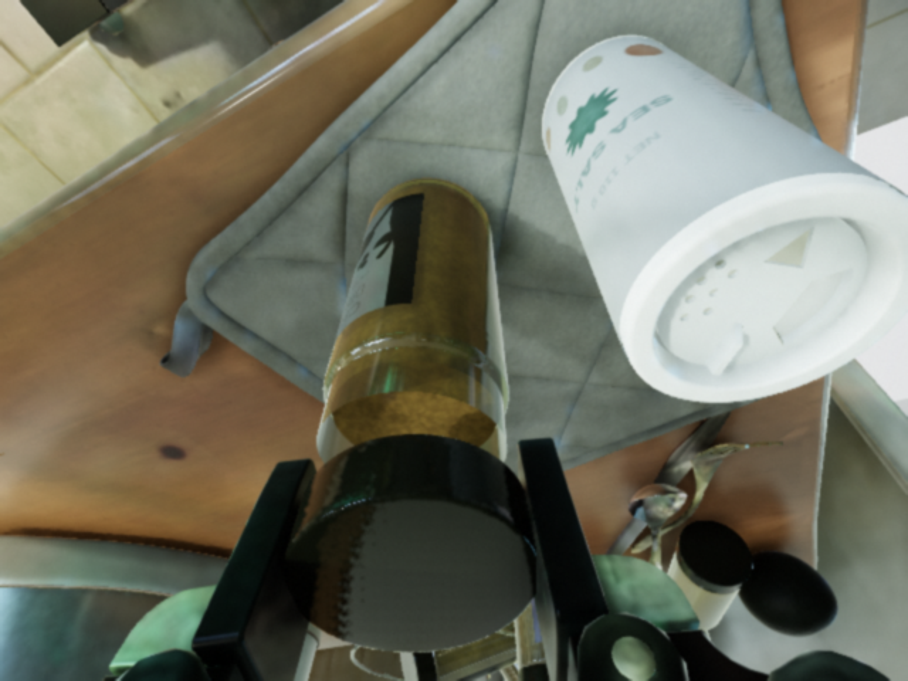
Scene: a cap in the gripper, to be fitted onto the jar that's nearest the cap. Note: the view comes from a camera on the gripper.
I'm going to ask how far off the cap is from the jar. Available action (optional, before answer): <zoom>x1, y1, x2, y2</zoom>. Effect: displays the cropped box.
<zoom>240, 300, 580, 640</zoom>
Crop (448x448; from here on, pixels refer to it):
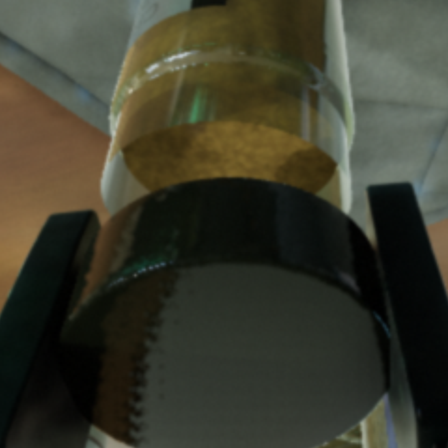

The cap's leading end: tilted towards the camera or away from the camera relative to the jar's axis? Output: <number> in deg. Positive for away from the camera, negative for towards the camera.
+14

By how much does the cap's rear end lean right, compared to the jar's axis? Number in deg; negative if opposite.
+1

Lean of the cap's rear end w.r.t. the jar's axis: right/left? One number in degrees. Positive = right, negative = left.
+1

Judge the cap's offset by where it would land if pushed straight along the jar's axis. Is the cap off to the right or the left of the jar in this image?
The right

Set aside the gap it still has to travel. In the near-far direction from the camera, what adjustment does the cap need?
Move it nearer the camera.
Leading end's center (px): (232, 289)
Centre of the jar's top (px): (230, 157)
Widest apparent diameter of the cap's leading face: 299 px
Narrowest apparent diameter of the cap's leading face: 202 px
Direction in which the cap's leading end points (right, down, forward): [-0.04, -0.50, 0.87]
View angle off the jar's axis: 53°
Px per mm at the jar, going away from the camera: 3.6
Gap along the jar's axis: 21.8 mm
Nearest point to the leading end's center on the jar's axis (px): (221, 278)
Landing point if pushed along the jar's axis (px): (239, 168)
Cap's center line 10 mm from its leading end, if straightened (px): (227, 360)
